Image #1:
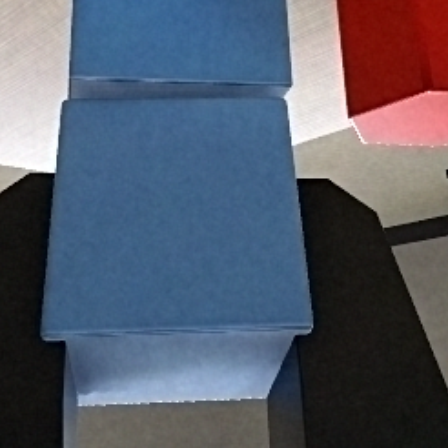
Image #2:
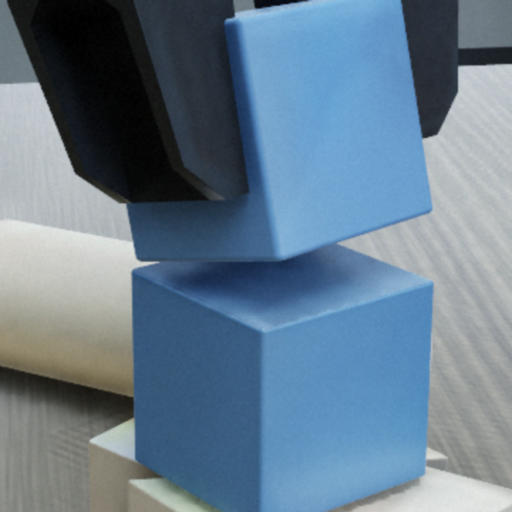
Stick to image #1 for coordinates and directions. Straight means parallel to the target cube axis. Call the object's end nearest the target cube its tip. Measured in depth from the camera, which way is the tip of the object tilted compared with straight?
Away from the camera
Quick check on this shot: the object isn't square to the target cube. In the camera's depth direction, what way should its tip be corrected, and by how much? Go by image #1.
Toward the camera, 14°
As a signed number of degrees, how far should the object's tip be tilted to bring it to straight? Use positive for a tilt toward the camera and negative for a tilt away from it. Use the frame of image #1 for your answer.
+14°
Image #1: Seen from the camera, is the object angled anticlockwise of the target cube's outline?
Yes
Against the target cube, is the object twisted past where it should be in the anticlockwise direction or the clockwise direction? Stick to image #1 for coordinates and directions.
anticlockwise
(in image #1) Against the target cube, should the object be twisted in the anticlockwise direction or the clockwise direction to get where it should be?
clockwise
